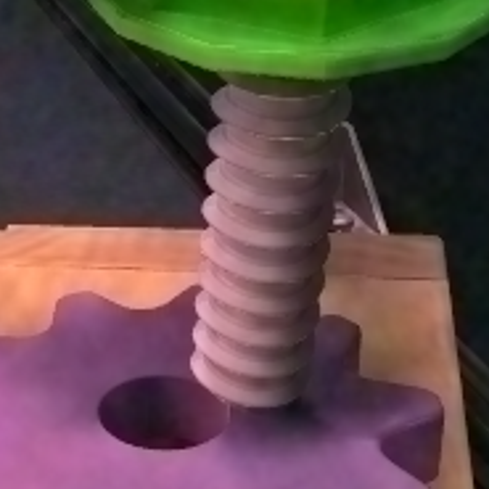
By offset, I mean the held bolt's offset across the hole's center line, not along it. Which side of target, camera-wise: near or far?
Far.

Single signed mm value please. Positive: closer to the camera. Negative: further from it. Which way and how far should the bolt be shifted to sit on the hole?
3.9

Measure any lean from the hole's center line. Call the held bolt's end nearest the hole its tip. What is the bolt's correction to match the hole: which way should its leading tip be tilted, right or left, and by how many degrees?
Right, 4 degrees

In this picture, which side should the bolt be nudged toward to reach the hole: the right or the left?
It should be nudged toward the left.

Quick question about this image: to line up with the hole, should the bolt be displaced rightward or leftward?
It should be displaced leftward.

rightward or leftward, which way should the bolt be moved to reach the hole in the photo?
leftward

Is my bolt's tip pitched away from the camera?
Yes.
